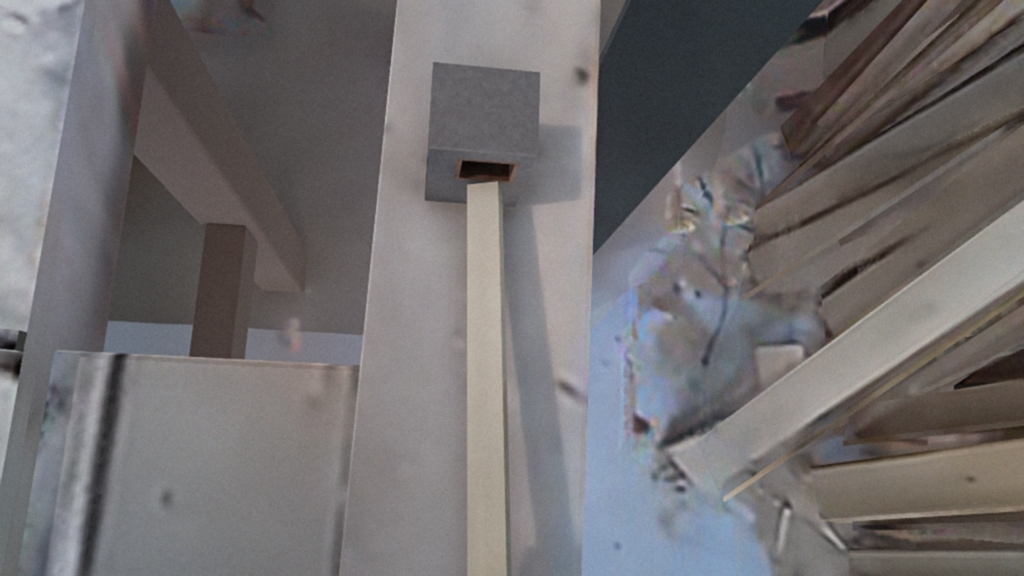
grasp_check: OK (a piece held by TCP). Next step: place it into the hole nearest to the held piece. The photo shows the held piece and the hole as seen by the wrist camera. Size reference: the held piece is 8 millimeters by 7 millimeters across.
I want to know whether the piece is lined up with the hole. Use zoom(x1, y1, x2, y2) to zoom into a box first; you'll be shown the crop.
zoom(410, 100, 600, 290)
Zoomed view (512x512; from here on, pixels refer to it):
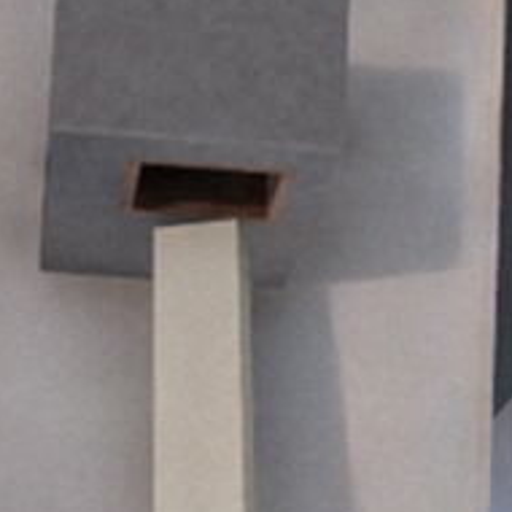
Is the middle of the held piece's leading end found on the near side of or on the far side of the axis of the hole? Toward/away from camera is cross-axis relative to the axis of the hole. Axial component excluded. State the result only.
Far side
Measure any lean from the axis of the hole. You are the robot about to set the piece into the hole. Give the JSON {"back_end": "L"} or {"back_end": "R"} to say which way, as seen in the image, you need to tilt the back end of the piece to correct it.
{"back_end": "L"}
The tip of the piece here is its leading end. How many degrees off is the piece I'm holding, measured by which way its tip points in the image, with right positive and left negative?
-3°
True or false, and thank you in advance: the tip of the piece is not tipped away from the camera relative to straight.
False
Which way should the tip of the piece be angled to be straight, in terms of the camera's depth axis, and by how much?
Toward the camera, 14°
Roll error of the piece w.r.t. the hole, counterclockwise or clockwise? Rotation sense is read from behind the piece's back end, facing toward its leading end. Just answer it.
Counterclockwise
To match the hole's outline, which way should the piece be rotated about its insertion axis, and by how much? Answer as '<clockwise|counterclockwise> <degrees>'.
clockwise 16
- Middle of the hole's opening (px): (205, 192)
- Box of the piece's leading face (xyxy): [154, 219, 248, 267]
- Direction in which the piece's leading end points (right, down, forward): [-0.03, -0.90, 0.44]
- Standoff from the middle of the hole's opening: 0.0033 m
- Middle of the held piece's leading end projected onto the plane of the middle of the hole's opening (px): (203, 211)
